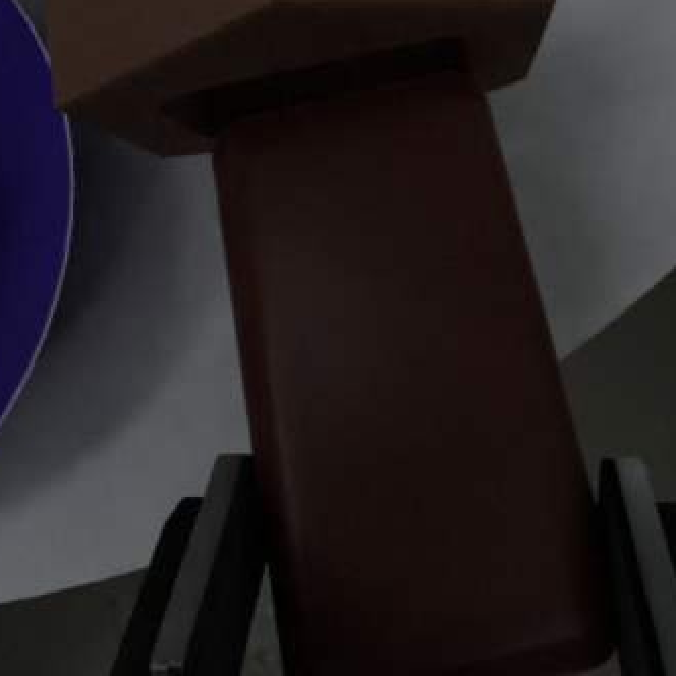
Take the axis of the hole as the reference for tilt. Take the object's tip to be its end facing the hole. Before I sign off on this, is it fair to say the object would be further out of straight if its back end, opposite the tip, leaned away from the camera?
No
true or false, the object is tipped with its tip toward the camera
false
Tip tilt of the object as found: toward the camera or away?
As found, the tip is tilted 3° away from the camera.
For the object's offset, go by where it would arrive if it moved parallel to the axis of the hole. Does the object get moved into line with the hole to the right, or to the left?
left
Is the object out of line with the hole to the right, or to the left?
right
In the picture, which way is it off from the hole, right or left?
right
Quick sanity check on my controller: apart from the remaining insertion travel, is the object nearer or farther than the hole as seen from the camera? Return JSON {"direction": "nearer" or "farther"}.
{"direction": "farther"}
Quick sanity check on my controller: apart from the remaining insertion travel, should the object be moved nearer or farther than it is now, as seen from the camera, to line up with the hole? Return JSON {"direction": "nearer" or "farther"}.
{"direction": "nearer"}
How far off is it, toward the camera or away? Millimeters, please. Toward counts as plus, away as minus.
-5.9 mm
